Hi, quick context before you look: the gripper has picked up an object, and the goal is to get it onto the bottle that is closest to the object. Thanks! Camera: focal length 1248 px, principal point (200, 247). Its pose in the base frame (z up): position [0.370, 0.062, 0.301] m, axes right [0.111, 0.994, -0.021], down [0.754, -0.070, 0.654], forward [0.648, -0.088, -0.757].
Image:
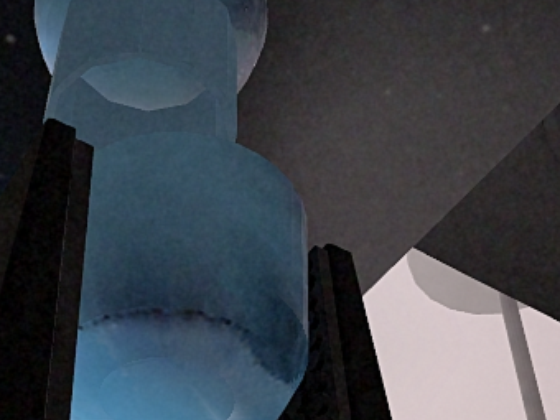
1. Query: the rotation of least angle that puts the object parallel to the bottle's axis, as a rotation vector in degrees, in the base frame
[-2, -5, 0]

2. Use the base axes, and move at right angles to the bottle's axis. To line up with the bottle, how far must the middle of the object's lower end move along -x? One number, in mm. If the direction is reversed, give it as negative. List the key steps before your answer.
Move right ≈ -7.6 mm, along [0.19, 0.98, 0.00]
Move farther from the camera ≈ 2.3 mm, along [0.98, -0.19, 0.00]
x: -7.6 × 0.19 + 2.3 × 0.98 = 0.8 mm
=> -0.8

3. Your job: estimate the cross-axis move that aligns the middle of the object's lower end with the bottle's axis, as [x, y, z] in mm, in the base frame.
[0.8, -7.9, 0.0]

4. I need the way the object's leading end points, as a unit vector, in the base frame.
[-0.09, 0.03, -1.00]

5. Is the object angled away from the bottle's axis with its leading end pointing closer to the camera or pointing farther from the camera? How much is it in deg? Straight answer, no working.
5 deg closer

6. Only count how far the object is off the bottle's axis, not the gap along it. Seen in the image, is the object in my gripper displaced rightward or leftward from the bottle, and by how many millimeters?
Rightward, 7.6 mm

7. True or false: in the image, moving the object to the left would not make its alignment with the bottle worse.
True

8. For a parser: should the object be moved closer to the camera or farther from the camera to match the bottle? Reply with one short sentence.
It should be moved farther from the camera.

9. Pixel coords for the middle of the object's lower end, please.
(180, 228)

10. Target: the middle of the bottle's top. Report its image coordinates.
(139, 134)

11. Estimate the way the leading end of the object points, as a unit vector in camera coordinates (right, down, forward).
[0.04, -0.72, 0.69]

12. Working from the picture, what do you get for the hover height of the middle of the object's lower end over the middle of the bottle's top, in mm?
26.5

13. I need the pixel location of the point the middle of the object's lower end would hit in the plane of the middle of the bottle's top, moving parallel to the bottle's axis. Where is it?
(185, 127)

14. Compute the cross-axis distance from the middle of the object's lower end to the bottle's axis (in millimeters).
8.0
